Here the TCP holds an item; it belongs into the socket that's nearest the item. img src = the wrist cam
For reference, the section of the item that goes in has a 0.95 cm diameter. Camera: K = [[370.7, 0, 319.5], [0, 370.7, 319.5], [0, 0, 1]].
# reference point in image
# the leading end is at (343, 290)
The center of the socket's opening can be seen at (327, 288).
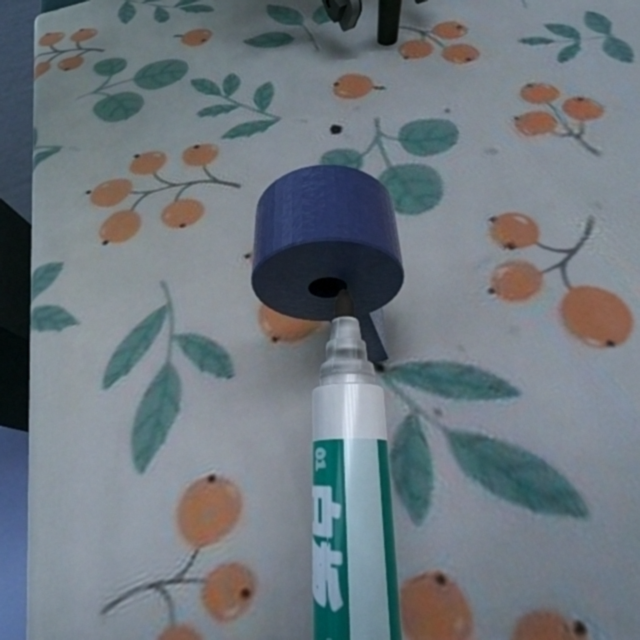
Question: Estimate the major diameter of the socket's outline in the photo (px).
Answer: 39
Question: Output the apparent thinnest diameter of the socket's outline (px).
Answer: 21
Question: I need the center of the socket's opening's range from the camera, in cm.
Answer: 9.6 cm
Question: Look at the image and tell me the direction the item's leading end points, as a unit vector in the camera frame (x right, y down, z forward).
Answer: [-0.01, -0.92, 0.39]
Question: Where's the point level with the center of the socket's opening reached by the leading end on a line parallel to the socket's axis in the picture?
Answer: (343, 287)
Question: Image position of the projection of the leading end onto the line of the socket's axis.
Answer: (327, 291)
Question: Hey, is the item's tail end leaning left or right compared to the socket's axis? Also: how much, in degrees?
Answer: 1 degree left
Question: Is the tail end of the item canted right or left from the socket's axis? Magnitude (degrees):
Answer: 1 degree left
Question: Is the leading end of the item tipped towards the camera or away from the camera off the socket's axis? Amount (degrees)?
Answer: 4 degrees towards
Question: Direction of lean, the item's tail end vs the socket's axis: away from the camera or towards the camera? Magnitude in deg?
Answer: 4 degrees away
